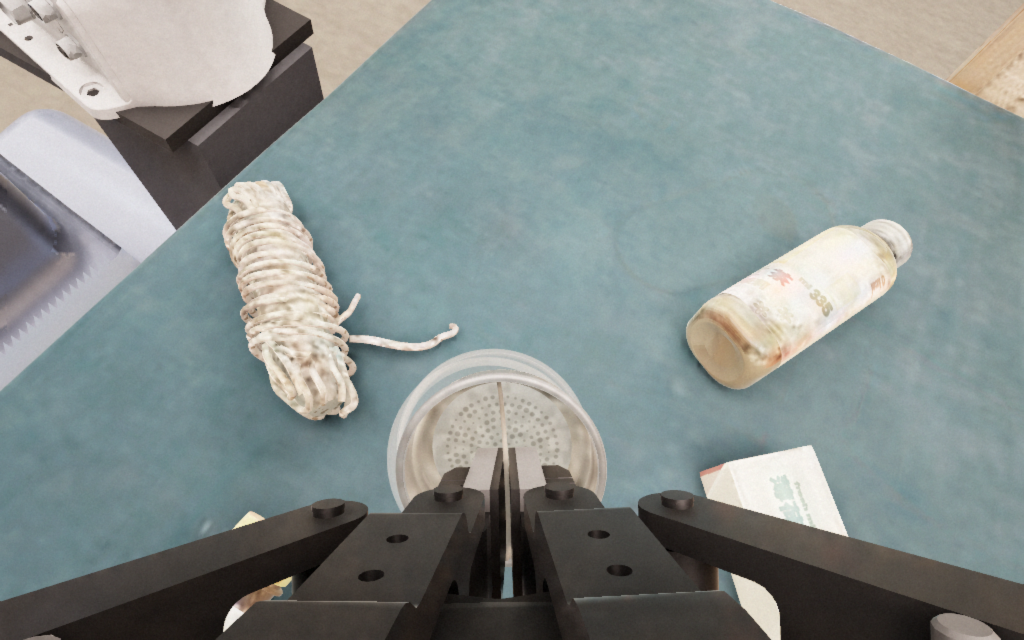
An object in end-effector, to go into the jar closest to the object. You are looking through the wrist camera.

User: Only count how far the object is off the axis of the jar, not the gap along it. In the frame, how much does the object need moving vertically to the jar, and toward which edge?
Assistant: 6.4 mm, toward the top edge
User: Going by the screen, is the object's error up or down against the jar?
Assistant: The error is down on the screen.
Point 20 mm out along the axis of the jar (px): (504, 419)
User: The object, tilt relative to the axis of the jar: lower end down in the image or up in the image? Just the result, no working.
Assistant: Up
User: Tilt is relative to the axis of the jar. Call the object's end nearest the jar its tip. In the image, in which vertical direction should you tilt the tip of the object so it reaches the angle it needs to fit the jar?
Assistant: Down
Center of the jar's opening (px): (496, 437)
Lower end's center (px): (502, 447)
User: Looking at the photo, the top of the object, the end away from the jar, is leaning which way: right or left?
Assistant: left
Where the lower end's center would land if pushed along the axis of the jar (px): (496, 458)
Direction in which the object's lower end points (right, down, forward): [0.00, -0.22, 0.98]
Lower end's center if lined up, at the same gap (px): (502, 424)
